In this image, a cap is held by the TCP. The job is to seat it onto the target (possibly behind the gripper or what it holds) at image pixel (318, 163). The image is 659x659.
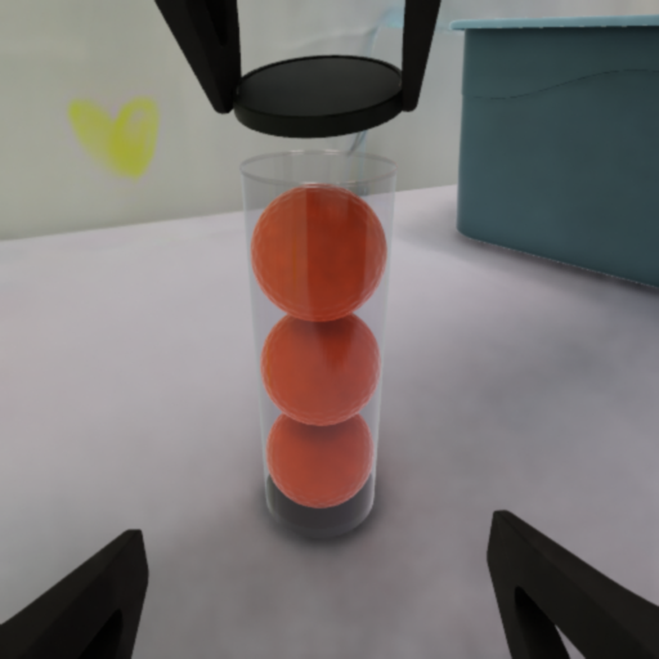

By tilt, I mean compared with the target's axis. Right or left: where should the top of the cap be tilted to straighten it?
right
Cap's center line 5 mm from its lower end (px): (318, 82)
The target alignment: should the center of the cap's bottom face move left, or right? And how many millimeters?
0 mm
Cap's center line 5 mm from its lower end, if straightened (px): (319, 81)
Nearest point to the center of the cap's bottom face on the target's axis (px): (318, 101)
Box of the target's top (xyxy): [239, 149, 398, 182]
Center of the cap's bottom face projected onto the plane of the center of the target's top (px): (320, 164)
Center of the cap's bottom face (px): (320, 101)
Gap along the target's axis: 17 mm
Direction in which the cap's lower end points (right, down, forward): [0.06, 0.72, 0.70]
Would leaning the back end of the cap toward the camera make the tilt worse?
Yes
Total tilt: 15°
